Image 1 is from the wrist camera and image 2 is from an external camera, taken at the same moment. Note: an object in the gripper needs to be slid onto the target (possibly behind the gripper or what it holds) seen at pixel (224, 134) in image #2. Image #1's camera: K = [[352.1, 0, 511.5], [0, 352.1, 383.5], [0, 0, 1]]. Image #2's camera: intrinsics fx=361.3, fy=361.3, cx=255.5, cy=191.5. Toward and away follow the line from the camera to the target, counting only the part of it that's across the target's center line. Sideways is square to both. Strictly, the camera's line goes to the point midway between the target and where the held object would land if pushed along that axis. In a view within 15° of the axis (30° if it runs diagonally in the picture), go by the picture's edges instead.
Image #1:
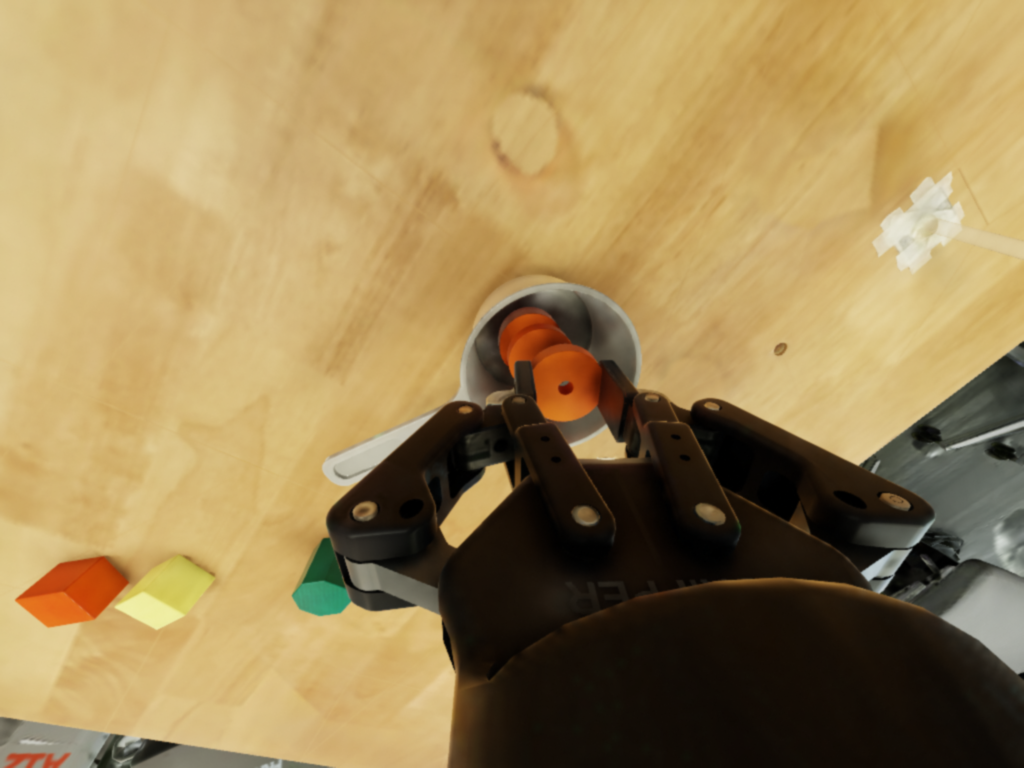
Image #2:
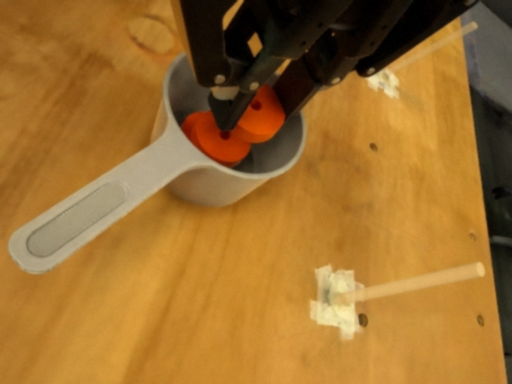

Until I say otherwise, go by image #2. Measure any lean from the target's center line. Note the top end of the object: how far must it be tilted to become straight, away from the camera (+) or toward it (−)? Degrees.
2.9°
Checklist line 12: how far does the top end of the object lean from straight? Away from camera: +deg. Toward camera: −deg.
-2.9°
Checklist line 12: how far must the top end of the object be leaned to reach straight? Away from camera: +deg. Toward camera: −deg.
2.9°
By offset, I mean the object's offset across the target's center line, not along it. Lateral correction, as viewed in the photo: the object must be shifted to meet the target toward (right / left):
Left
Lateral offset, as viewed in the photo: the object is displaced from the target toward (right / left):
Right
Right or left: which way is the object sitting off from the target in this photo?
right
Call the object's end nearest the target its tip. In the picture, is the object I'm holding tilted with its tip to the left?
No
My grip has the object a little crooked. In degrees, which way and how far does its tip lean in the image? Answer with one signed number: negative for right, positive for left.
-2.8°
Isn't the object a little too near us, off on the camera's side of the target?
No
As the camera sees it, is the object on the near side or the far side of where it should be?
the far side
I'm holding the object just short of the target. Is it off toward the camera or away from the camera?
It's off away from the camera.
